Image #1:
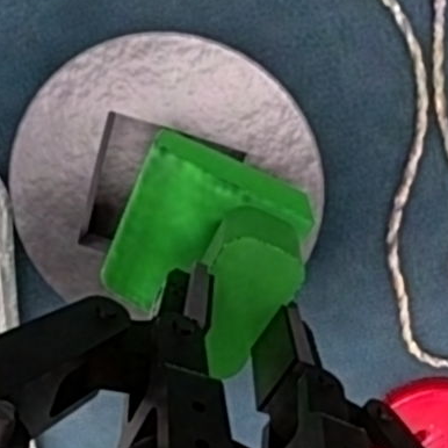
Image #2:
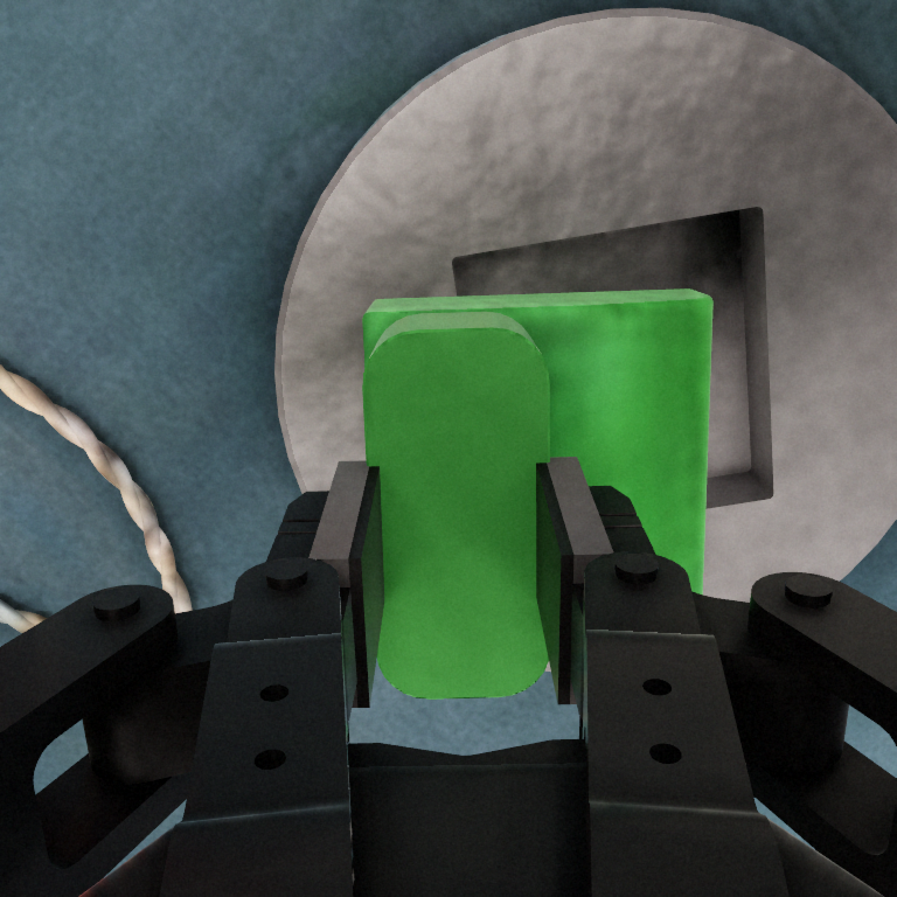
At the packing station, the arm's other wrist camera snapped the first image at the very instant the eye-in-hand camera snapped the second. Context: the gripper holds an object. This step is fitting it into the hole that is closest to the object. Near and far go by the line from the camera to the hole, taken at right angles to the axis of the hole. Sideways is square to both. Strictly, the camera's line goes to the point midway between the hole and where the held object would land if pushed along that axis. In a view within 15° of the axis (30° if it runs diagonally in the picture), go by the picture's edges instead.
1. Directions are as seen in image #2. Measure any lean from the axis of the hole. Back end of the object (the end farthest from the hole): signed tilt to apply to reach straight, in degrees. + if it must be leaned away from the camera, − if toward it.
8°
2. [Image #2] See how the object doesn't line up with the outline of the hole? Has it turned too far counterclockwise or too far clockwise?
clockwise
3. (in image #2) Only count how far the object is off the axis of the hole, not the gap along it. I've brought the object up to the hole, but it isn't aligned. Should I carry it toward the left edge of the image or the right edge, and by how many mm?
The right edge, 23 mm
